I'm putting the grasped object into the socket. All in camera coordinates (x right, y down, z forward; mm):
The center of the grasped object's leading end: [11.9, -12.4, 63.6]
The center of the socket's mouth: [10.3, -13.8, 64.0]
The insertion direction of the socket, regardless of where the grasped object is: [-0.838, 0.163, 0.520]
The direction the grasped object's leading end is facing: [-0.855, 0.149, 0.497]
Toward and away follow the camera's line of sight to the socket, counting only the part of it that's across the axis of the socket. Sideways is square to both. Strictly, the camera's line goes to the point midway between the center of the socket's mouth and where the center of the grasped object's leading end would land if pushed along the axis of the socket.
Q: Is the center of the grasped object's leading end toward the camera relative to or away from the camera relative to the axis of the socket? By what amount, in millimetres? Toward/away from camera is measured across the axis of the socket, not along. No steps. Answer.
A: away, 0.1 mm
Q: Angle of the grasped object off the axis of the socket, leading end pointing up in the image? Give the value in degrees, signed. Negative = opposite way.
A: 1
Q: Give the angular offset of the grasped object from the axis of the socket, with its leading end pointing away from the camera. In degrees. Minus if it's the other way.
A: -1
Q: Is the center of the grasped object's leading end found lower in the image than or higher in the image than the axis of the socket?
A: lower
